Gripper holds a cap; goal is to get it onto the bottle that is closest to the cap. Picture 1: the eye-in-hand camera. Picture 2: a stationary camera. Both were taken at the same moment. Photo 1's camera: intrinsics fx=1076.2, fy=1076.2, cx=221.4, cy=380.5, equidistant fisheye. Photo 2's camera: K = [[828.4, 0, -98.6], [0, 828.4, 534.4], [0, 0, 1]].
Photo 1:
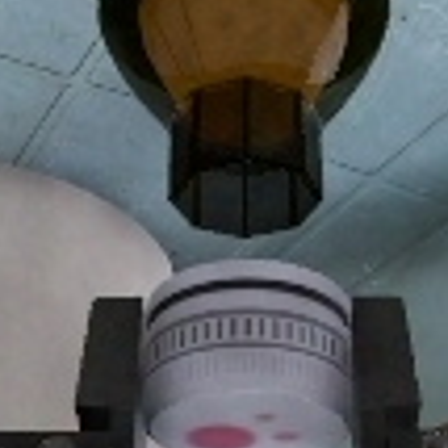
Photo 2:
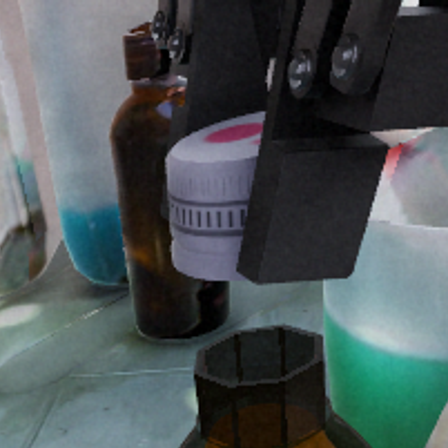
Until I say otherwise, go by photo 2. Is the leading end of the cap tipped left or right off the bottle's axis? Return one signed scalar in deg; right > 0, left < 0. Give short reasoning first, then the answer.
Leading end at [260, 245]
10 mm back along its center line: [259, 186]
If it were straight, that would be at [256, 187]
The difference has a component of 2.3 px right
At about 6.68 px/mm, that's 2.3 / 6.68 = 0.3 mm
Its back end leans asin(0.3 / 10) = 2° that way, so its leading end points left
Final answer: -2
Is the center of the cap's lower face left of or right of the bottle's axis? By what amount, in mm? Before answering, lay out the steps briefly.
Leading end at [260, 245], bottle at [258, 354]
Gap along the axis ≈ 20.5 mm
Pushed straight on, it lands at [267, 351]
Its miss has a component of 9.4 px right
Scale that way ≈ 5.88 px/mm
Offset = 9.4 / 5.88 = 1.6 mm
Final answer: right, 1.6 mm
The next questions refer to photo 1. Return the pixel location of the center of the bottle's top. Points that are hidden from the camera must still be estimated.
[245, 198]
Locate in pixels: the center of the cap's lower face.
[248, 313]
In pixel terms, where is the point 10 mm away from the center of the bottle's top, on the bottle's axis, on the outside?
[246, 255]
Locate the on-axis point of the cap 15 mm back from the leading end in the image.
[248, 409]
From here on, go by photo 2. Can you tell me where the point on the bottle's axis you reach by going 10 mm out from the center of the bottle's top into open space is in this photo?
[254, 304]
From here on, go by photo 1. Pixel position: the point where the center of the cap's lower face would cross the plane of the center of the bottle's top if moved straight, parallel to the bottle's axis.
[246, 192]
